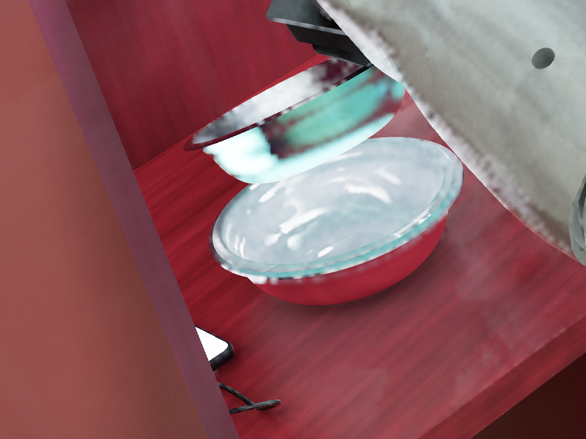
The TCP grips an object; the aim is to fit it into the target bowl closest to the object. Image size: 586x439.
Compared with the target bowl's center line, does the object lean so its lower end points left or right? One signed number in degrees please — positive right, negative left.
8
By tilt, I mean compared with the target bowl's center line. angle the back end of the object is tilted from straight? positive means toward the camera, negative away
-16°
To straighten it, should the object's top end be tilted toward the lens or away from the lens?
Toward the lens, 16 degrees.
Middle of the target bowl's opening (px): (331, 199)
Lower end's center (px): (326, 149)
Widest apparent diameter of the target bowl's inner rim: 230 px
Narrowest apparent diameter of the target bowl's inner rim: 102 px
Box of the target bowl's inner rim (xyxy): [222, 142, 442, 263]
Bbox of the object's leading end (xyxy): [260, 115, 393, 184]
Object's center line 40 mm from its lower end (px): (301, 98)
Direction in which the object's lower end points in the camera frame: [0.44, 0.87, 0.19]
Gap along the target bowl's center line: 38.0 mm
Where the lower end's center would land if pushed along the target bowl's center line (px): (342, 196)
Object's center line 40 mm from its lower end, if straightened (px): (310, 99)
